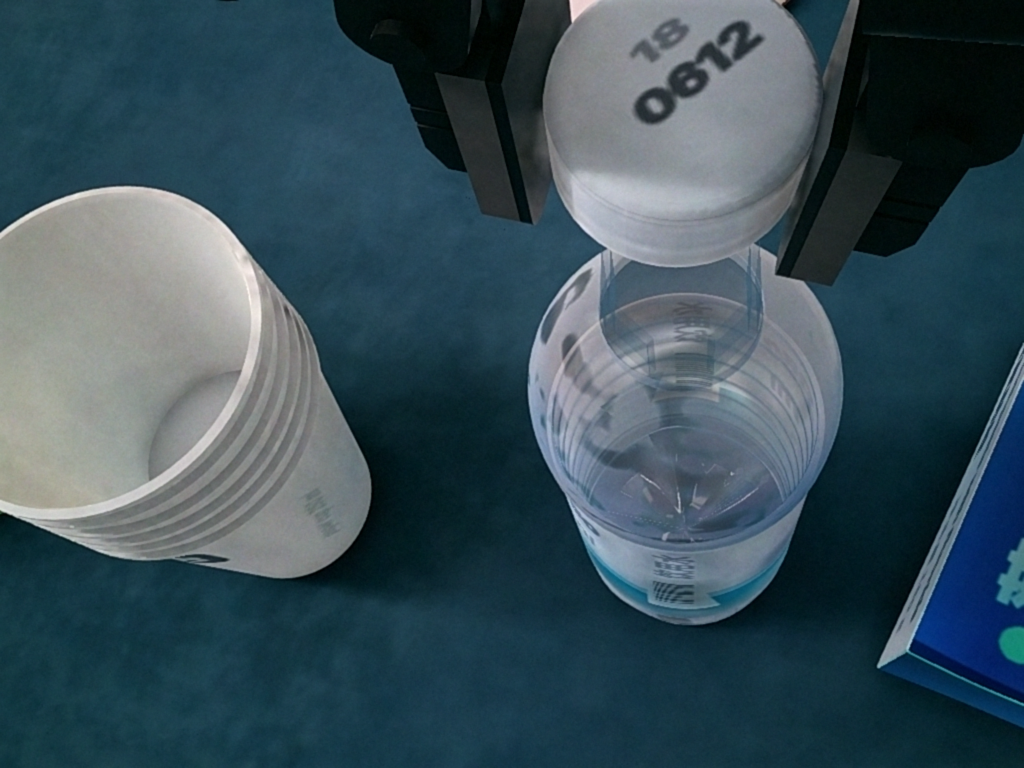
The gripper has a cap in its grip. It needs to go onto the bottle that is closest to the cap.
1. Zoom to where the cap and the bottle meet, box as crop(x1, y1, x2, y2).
crop(400, 0, 850, 450)
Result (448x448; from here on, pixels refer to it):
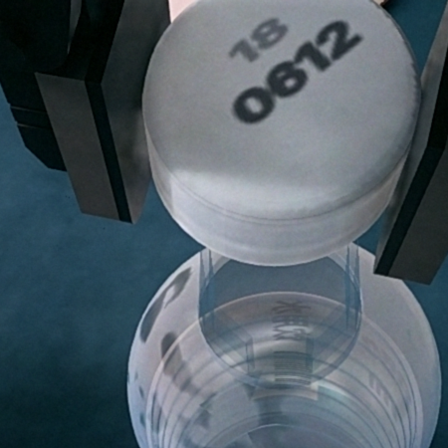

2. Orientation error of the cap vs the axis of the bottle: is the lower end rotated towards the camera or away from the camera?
Away

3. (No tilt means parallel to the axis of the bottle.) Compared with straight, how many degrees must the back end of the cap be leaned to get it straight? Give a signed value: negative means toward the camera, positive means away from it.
+7°

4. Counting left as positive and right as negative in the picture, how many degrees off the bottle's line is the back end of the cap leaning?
-3°

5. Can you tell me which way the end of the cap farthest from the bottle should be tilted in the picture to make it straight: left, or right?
Left
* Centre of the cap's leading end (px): [274, 153]
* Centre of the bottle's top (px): [278, 269]
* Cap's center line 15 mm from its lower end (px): [280, 91]
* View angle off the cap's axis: 26°
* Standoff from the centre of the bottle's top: 30.8 mm
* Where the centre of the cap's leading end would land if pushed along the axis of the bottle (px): [277, 268]
